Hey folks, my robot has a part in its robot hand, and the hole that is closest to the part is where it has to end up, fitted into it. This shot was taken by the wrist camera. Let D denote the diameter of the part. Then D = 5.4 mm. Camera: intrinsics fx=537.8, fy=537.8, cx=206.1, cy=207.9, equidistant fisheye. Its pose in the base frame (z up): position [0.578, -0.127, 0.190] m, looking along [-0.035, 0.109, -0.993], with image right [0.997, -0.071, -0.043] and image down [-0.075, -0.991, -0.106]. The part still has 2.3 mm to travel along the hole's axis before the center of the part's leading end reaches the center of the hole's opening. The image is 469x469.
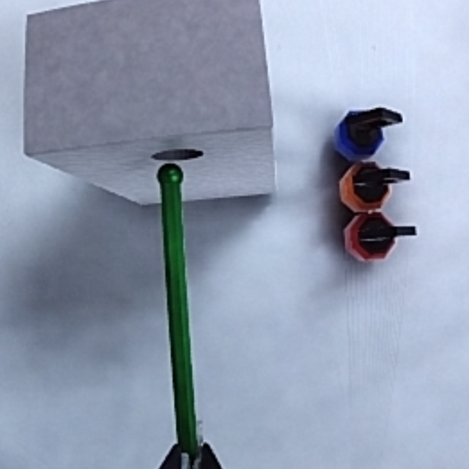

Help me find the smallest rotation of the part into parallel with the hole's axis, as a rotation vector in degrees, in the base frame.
[0, 0, 0]

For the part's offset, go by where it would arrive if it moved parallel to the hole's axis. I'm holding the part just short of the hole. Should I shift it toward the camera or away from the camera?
I should shift it away from the camera.

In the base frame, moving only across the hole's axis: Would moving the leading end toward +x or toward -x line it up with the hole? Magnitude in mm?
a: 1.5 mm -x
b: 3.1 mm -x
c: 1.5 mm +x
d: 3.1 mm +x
c

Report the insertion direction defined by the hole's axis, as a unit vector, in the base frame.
[0.00, 1.00, 0.00]

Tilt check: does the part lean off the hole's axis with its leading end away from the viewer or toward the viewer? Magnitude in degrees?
0°

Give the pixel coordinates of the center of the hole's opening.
(177, 155)

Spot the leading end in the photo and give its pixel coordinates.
(169, 163)

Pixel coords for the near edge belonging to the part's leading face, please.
(169, 160)

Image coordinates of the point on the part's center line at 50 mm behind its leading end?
(185, 408)

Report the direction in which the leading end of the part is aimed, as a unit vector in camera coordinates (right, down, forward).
[-0.06, -0.99, 0.12]

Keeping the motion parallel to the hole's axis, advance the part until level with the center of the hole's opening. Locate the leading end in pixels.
(168, 151)
